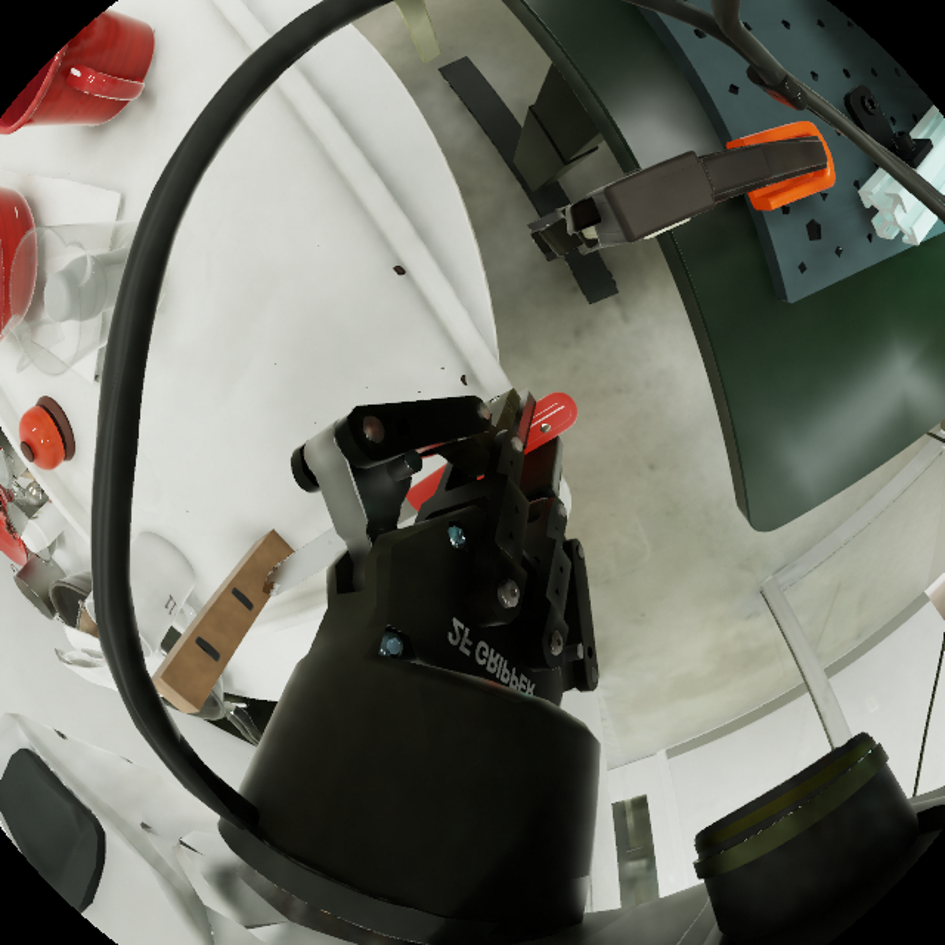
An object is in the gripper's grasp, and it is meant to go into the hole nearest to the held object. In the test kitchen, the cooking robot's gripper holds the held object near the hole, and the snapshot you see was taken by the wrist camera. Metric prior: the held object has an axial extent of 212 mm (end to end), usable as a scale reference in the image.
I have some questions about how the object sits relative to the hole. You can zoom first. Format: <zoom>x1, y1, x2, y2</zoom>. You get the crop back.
<zoom>200, 520, 350, 670</zoom>
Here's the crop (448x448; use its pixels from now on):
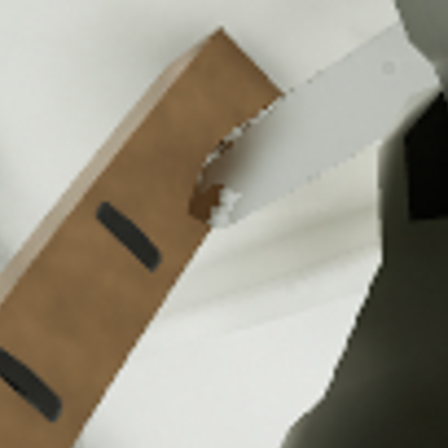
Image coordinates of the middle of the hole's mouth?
[129, 235]
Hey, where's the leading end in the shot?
[192, 215]
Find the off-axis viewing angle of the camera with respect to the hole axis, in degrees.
33°
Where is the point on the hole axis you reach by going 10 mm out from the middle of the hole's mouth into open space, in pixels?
[149, 223]
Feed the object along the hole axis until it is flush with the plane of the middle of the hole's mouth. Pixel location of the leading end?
[142, 244]
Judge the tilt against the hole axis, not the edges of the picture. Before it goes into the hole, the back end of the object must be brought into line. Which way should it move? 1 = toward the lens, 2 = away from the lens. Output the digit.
1
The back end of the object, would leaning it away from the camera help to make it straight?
No
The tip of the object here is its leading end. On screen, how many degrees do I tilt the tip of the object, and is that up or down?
2°, up
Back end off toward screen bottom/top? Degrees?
Toward screen top, 2°
